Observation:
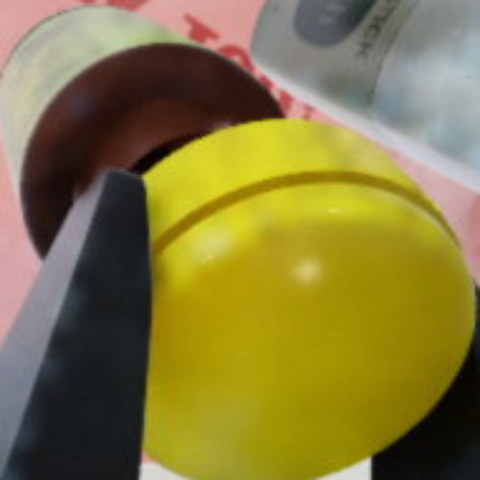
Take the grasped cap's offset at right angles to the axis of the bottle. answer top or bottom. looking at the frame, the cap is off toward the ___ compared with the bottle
top

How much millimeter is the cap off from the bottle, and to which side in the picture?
1.5 mm to the left

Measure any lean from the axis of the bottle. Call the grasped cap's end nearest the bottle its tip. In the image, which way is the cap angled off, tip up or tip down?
Tip up
